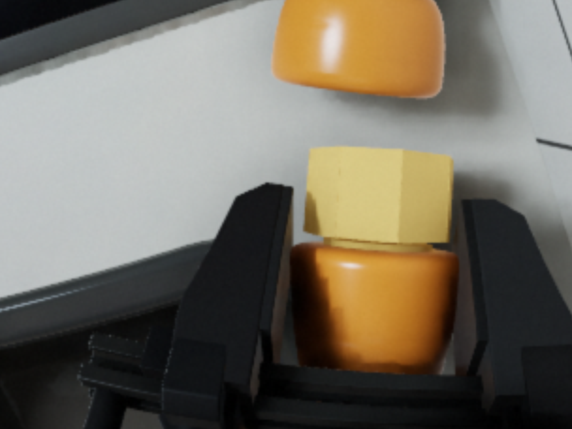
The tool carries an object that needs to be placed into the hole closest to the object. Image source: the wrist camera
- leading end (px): (383, 155)
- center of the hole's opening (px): (354, 89)
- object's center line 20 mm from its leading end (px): (377, 248)
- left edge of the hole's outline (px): (283, 81)
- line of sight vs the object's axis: 84.9°
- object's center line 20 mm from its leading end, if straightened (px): (374, 245)
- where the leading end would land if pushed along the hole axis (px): (389, 93)
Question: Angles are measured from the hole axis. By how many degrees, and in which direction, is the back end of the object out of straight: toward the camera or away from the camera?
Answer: 12.2°, toward the camera
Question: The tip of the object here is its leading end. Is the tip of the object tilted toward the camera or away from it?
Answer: away
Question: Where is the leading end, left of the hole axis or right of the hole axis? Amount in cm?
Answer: 0.75 cm right
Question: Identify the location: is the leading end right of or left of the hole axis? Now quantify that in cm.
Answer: 0.75 cm right
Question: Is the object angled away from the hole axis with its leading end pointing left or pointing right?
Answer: left
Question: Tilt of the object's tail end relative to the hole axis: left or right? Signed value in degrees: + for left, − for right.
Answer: -1.7
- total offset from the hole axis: 0.75 cm
